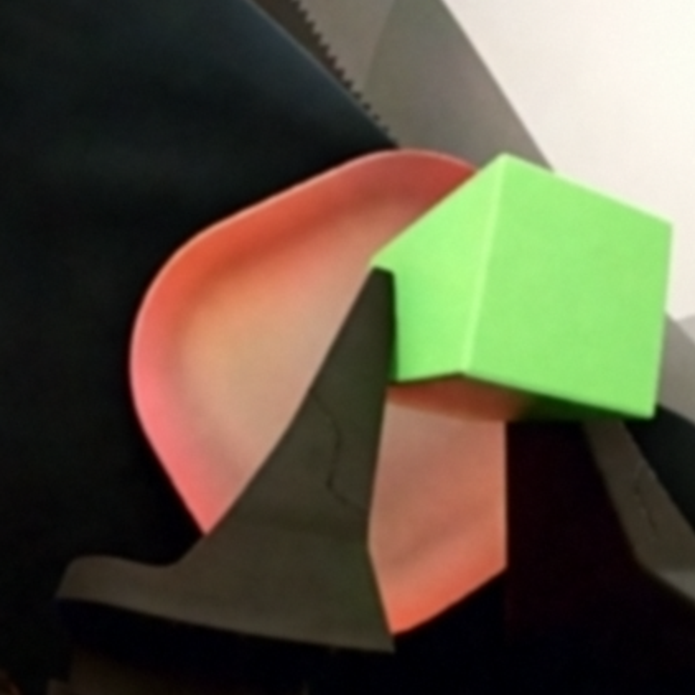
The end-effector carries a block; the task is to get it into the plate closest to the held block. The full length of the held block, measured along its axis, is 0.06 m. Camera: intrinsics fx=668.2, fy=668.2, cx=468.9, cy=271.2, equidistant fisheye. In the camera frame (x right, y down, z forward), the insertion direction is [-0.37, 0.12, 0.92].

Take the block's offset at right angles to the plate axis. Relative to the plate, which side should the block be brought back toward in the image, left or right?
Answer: Right
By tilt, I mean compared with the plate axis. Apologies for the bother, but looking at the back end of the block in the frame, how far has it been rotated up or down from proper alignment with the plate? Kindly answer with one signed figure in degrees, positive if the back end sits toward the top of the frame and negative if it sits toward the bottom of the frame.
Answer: +5°
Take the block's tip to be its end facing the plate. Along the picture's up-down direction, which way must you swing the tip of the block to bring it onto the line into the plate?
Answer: Upward
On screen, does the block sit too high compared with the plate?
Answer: Yes
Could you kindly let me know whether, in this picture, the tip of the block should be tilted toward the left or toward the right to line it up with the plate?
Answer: The tip should be tilted toward the right.
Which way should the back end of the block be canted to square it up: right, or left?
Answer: It should be canted left.
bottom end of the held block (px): (420, 340)
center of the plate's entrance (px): (391, 397)
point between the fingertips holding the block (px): (444, 305)
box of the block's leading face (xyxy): [340, 256, 493, 422]
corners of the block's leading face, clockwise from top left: (371, 256), (493, 294), (470, 422), (340, 392)
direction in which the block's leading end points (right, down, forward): [-0.41, 0.20, 0.89]
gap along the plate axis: 55.5 mm
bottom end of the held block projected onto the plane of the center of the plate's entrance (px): (363, 345)
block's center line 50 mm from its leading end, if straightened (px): (529, 330)
